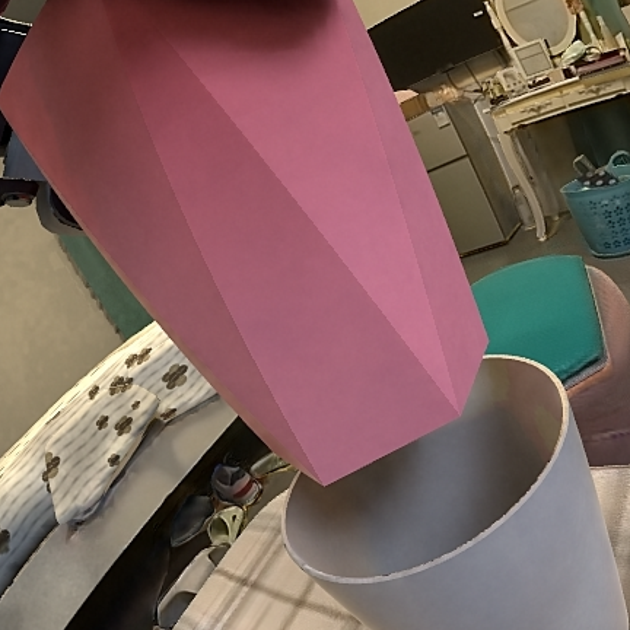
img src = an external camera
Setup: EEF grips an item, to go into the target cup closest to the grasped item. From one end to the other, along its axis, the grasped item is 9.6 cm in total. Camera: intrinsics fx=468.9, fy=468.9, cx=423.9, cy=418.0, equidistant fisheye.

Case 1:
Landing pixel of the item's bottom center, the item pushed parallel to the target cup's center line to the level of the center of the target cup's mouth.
[406, 442]
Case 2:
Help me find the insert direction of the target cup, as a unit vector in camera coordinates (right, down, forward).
[0.44, 0.75, 0.49]
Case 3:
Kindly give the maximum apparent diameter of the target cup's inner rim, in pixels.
310
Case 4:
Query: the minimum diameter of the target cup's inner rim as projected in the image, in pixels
175
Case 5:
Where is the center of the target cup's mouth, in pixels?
[412, 449]
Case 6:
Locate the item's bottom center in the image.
[378, 398]
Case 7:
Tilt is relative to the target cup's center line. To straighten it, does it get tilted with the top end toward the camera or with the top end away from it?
Top toward
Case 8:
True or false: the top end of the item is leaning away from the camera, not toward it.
True
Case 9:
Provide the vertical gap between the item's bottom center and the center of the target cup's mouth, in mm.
14
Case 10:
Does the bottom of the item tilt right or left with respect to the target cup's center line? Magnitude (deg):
1.2° left
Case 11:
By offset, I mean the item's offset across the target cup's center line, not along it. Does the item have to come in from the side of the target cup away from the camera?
Yes
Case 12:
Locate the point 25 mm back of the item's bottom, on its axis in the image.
[321, 301]
